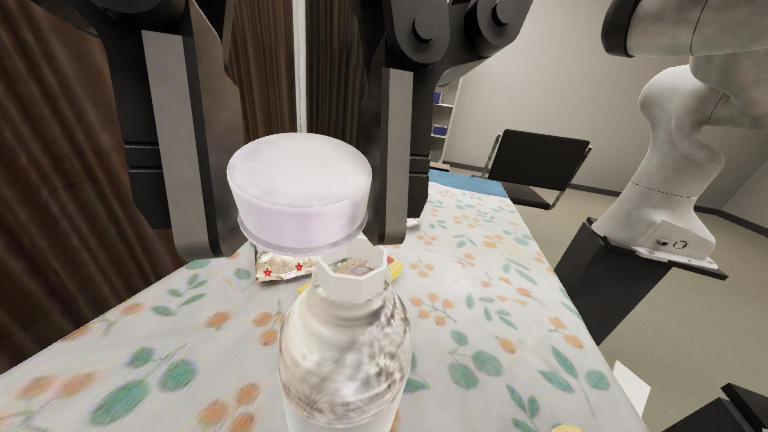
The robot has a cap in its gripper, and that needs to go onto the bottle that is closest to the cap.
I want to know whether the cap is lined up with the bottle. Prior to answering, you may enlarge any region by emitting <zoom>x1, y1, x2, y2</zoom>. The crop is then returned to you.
<zoom>110, 102, 440, 432</zoom>
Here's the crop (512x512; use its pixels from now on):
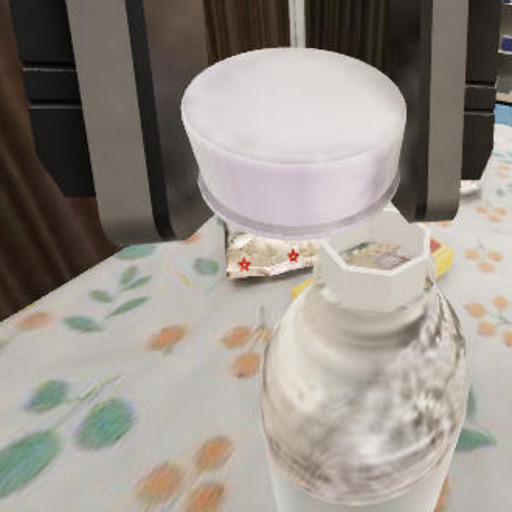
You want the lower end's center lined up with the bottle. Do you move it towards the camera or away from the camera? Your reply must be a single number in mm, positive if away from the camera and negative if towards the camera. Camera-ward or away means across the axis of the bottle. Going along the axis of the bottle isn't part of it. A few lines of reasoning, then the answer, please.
Lower end at (307, 164), bottle at (378, 235)
Gap along the axis ≈ 23.2 mm
Pushed straight on, it lands at (312, 267)
Its miss has a component of 29.9 px towards the camera
Scale that way ≈ 3.09 px/mm
Offset = 29.9 / 3.09 = 9.7 mm
Answer: 9.7
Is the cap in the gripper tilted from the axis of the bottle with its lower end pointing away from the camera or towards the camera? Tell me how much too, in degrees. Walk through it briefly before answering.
If it were straight, the cap would be seen about 63° from end-on
It's seen about 47° from end-on
Its rear end leans 63 - 47 = 16° towards the camera, so its lower end points away from the camera
Answer: away, 16 degrees
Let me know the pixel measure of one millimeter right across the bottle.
4.3
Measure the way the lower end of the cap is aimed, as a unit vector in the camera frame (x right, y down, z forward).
[-0.18, 0.71, 0.68]
